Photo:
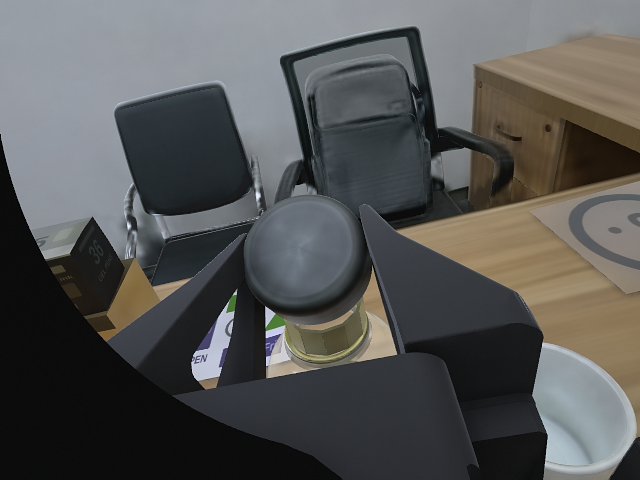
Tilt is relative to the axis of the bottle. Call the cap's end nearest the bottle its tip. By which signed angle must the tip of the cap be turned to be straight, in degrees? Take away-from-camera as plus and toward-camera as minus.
-29°
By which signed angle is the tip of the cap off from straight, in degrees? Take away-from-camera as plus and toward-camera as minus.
+29°
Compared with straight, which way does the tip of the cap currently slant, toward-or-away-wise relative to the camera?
Away from the camera
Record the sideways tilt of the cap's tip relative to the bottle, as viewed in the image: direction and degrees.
Right, 9°
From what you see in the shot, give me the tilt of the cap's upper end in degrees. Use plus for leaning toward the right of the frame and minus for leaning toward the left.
-9°
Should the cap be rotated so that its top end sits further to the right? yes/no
yes
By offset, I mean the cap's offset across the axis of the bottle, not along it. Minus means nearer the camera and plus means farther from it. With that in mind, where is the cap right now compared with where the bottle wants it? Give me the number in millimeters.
-14.7 mm
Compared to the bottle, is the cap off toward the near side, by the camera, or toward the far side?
Toward the near side, 14.7 mm.
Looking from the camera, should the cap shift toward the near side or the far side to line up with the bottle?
Far side
